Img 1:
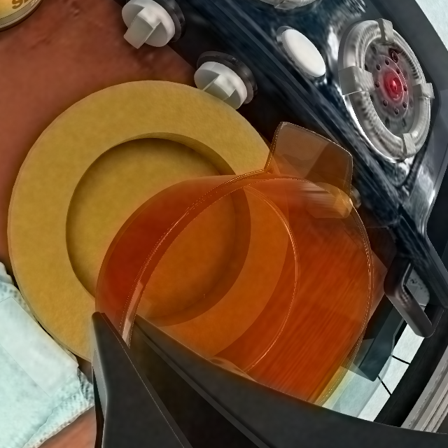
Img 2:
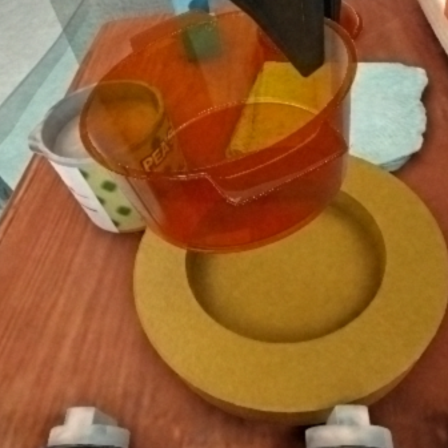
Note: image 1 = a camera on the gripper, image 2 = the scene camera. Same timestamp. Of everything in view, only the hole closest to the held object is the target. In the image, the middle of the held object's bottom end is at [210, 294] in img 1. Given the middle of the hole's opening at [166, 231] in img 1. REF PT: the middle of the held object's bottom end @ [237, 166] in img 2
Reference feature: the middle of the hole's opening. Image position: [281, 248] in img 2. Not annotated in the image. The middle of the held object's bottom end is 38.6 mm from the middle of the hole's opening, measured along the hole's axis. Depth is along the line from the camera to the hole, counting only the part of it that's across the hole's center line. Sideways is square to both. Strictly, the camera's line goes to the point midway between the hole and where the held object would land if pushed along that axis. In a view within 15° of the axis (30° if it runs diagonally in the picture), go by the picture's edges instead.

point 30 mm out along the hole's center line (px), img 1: [193, 237]
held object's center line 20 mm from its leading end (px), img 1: [241, 312]
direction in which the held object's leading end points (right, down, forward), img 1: [-0.35, -0.08, 0.93]
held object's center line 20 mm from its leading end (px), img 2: [224, 123]
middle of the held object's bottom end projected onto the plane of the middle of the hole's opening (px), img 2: [249, 227]
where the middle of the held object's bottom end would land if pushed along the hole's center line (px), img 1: [172, 274]

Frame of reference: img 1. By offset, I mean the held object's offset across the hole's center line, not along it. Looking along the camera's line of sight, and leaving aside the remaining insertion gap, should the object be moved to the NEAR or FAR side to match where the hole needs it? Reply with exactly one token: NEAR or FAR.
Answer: NEAR

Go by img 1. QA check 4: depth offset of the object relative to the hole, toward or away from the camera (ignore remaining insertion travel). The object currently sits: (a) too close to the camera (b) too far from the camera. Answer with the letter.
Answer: b

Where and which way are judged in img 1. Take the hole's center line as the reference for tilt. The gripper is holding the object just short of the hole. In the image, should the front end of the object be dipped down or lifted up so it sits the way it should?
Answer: down

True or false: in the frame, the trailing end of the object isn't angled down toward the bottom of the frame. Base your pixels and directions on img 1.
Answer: False

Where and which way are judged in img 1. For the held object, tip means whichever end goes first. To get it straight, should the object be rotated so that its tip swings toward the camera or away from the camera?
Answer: Away from the camera

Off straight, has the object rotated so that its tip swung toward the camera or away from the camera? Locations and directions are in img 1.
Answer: Toward the camera

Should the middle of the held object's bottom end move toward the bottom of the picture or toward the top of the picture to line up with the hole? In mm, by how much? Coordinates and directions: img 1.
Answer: 16.7 mm up

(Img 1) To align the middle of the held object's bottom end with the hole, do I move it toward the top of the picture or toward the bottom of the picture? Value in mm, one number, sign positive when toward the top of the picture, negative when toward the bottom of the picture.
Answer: 16.7

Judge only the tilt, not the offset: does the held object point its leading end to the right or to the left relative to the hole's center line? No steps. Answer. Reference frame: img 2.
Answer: right

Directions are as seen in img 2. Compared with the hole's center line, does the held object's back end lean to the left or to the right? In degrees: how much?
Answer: 5° left

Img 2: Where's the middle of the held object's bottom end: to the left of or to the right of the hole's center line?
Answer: left

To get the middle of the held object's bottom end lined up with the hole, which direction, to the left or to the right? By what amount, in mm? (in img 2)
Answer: 13.2 mm right
